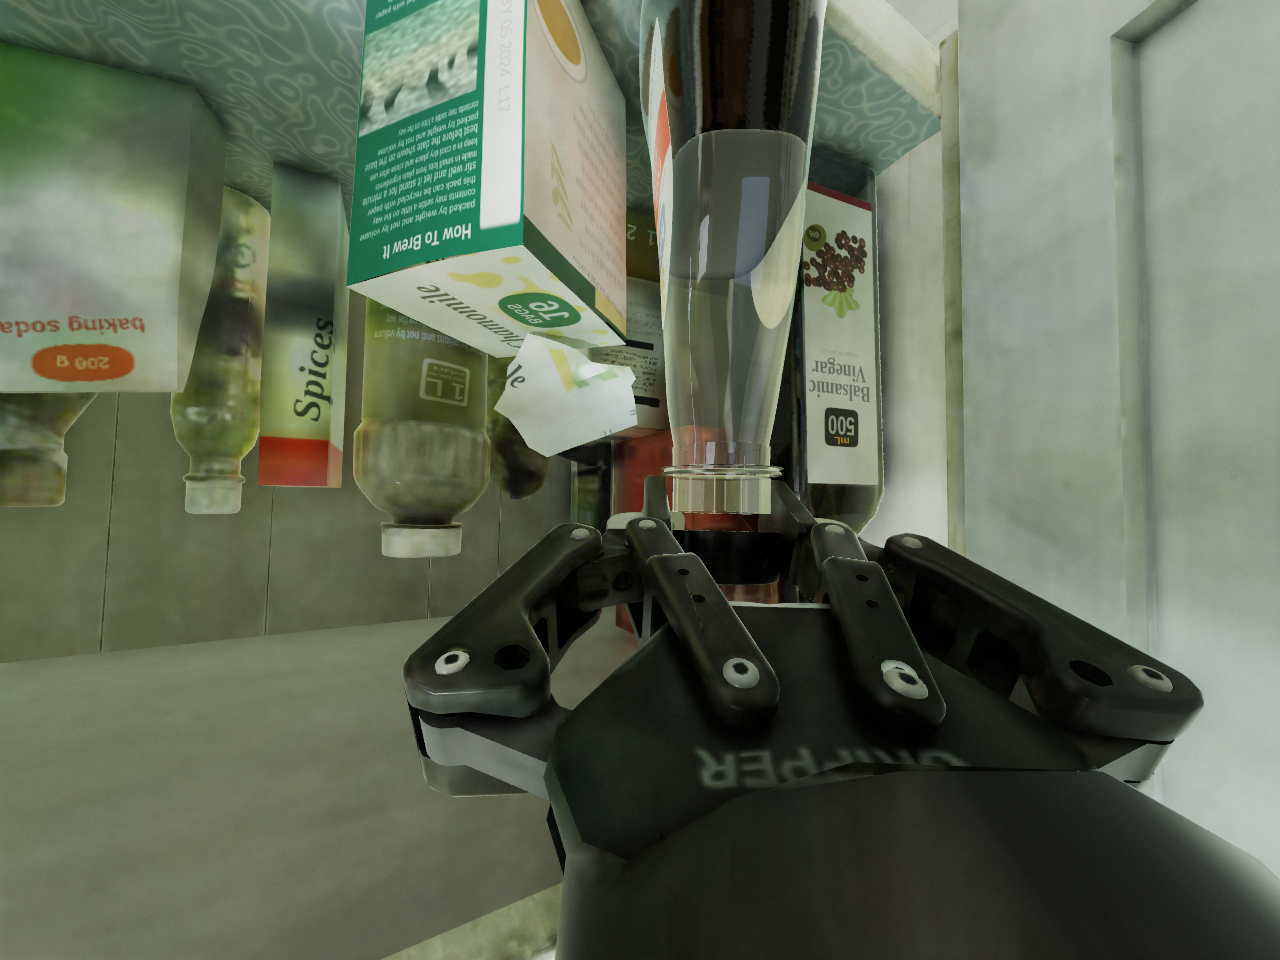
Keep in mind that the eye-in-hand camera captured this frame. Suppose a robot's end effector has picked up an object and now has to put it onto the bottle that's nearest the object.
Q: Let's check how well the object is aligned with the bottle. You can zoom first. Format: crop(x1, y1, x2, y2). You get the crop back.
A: crop(640, 420, 840, 620)
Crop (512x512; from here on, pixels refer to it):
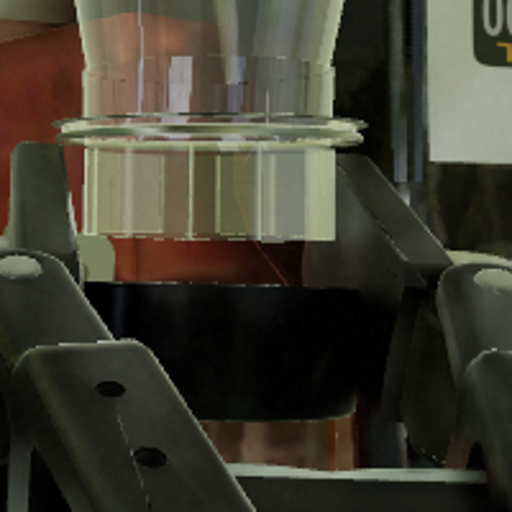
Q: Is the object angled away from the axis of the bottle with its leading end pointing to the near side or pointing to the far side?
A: far side
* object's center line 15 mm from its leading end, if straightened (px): (199, 397)
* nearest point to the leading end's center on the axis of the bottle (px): (204, 281)
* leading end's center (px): (201, 284)
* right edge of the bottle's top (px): (332, 239)
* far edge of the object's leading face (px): (201, 286)
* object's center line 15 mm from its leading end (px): (200, 398)
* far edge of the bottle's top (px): (204, 233)
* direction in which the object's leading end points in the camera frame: [0.03, -0.99, 0.12]
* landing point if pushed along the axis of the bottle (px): (201, 237)
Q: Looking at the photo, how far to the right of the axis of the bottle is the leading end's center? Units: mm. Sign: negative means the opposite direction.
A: -0.4
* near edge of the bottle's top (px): (204, 239)
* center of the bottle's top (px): (204, 236)
